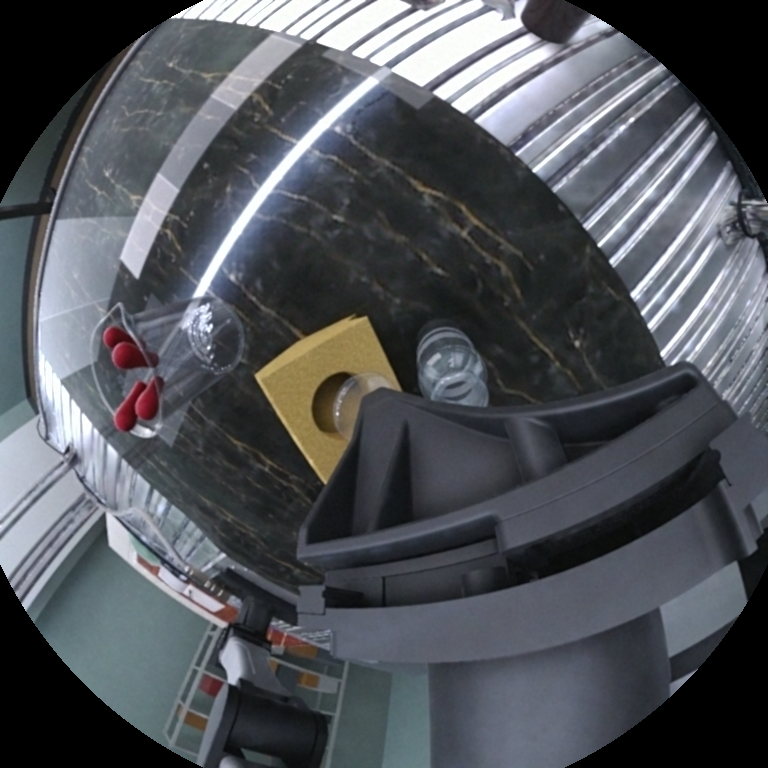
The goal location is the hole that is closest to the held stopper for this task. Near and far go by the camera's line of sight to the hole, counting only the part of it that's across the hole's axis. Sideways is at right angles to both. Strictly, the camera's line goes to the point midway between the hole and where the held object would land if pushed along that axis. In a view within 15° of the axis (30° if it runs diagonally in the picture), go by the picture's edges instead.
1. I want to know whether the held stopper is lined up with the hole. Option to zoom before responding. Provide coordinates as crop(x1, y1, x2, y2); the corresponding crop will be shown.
crop(260, 320, 410, 470)
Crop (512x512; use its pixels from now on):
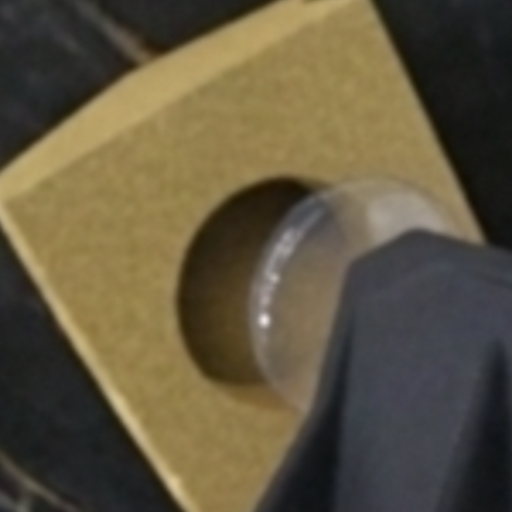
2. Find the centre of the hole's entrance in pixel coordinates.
(290, 294)
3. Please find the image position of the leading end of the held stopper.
(358, 301)
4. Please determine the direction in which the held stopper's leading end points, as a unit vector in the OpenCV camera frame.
[-0.59, -0.11, 0.80]
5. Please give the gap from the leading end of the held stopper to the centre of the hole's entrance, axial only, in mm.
19.9 mm
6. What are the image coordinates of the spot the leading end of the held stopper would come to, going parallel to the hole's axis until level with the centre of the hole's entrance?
(305, 282)
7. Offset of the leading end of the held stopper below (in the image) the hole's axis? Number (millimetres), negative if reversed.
-2.9
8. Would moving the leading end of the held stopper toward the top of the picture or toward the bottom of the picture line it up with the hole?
Down
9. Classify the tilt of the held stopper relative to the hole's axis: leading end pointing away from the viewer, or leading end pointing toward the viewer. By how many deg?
Toward, 6°
